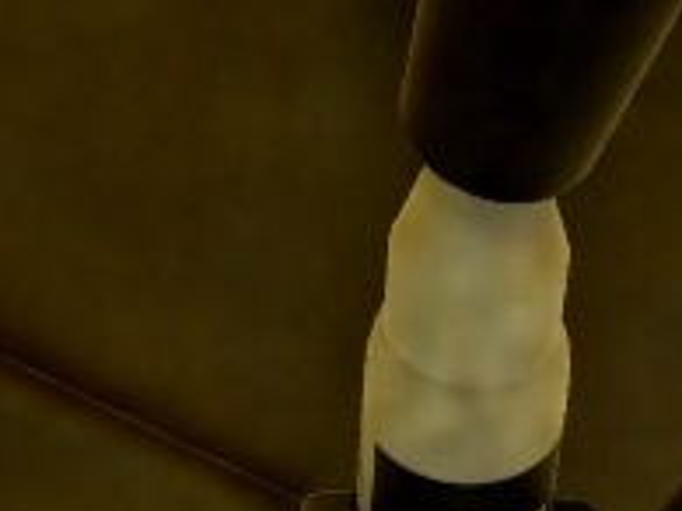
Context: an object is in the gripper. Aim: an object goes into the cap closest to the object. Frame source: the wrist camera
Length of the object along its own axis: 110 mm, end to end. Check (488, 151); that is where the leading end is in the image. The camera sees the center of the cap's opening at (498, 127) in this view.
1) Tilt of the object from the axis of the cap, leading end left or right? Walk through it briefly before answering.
Leading end at (488, 151)
30 mm back along its center line: (462, 418)
If it were straight, that would be at (405, 380)
The difference has a component of 66.4 px right
At about 11.58 px/mm, that's 66.4 / 11.58 = 5.7 mm
Its rear end leans asin(5.7 / 30) = 11° that way, so its leading end points left
Answer: left

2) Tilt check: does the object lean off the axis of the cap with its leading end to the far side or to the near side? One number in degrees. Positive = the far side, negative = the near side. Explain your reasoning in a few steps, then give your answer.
Leading end at (488, 151)
30 mm back along its center line: (462, 418)
If it were straight, that would be at (405, 380)
The difference has a component of 20.2 px to the near side
At about 9.17 px/mm, that's 20.2 / 9.17 = 2.2 mm
Its rear end leans asin(2.2 / 30) = 4° that way, so its leading end points to the far side
Answer: 4

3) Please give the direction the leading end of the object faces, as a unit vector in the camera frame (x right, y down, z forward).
[0.06, -0.74, -0.67]

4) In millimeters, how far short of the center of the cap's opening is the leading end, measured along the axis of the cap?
2.3 mm

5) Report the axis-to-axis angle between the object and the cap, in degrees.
12°
